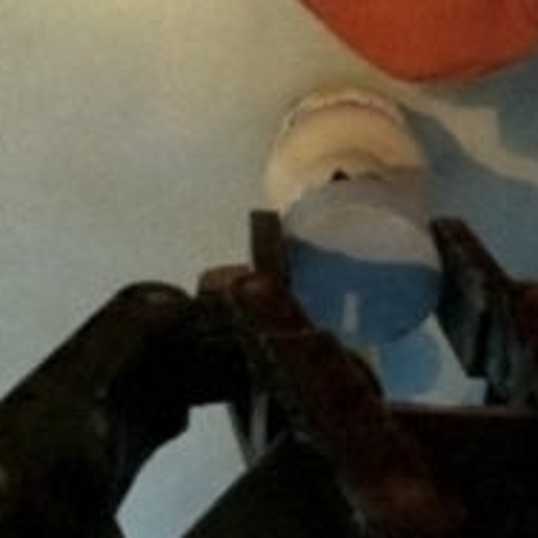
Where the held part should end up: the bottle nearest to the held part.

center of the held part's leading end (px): (351, 248)
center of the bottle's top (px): (348, 214)
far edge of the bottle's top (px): (352, 262)
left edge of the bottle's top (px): (297, 218)
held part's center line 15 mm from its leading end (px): (356, 280)
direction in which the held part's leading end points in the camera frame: [0.16, -0.41, 0.90]
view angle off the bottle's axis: 19 deg
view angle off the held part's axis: 30 deg
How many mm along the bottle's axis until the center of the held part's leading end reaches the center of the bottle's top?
Hard to tell at this size: roughly 30 to 52 mm. A closer look would settle it.
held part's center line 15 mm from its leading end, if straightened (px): (354, 272)
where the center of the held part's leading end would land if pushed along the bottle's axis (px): (348, 207)
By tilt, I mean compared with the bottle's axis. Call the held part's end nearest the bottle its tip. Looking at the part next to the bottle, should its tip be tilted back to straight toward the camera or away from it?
Its tip should be tilted back away from the camera.
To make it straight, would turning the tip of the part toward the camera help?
No
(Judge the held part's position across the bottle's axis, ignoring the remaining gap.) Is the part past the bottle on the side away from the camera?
No
